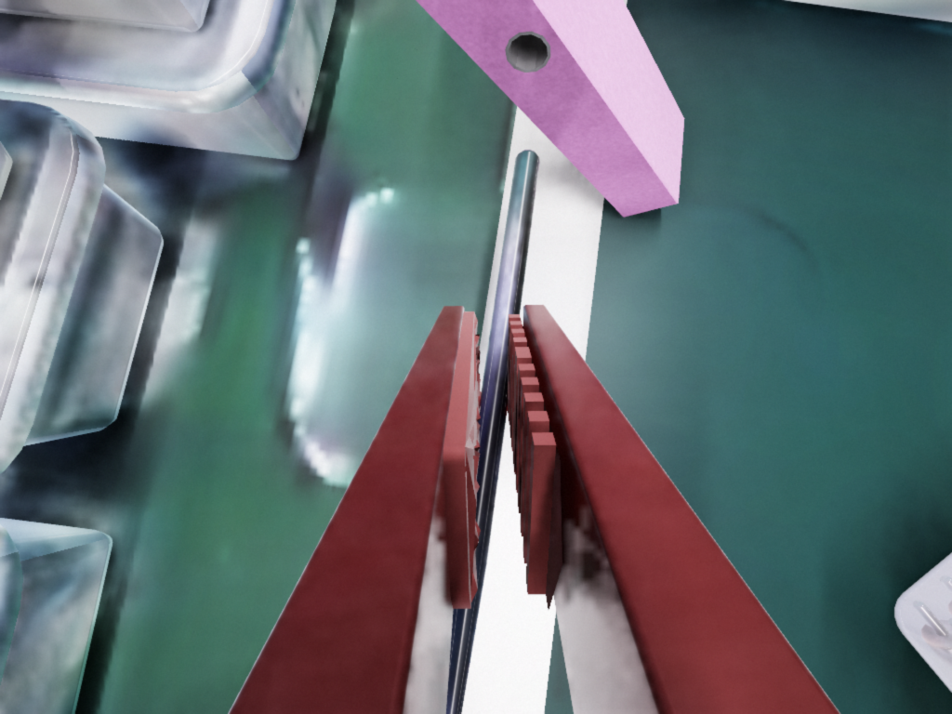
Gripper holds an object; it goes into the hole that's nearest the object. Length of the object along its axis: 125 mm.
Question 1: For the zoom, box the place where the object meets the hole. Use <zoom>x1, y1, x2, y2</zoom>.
<zoom>400, 10, 720, 330</zoom>
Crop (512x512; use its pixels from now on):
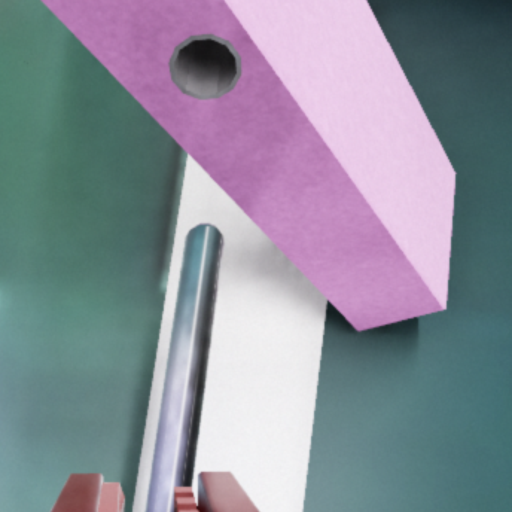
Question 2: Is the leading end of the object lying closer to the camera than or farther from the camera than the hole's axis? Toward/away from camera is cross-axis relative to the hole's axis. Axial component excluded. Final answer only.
Farther
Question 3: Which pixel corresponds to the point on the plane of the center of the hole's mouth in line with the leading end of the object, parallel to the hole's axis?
(224, 91)
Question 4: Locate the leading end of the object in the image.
(205, 232)
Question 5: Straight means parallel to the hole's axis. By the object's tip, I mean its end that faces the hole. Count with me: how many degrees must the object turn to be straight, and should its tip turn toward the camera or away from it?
4 degrees, toward the camera.
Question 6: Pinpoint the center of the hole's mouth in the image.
(205, 68)
